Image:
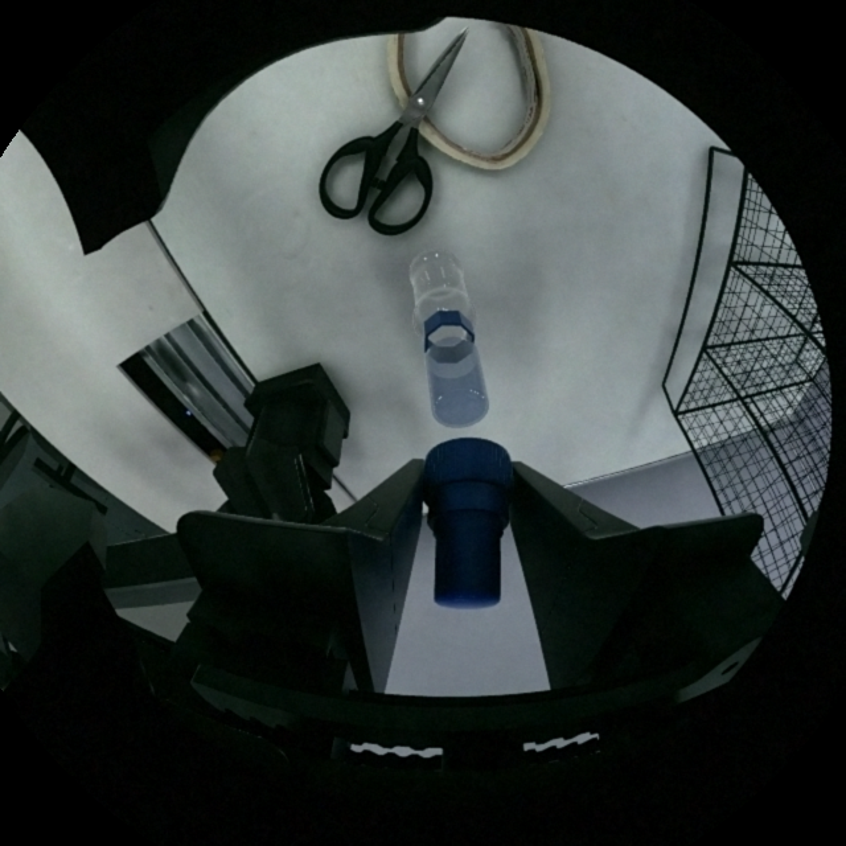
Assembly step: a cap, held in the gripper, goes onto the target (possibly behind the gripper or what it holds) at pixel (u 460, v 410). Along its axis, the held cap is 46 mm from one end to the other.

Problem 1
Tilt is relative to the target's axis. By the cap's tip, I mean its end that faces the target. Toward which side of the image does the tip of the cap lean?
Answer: Right
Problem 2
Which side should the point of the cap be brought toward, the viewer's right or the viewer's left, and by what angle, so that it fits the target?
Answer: The viewer's left, 6.4°
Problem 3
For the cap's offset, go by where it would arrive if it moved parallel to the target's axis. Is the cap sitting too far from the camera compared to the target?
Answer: Yes
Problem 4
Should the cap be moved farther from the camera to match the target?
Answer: No
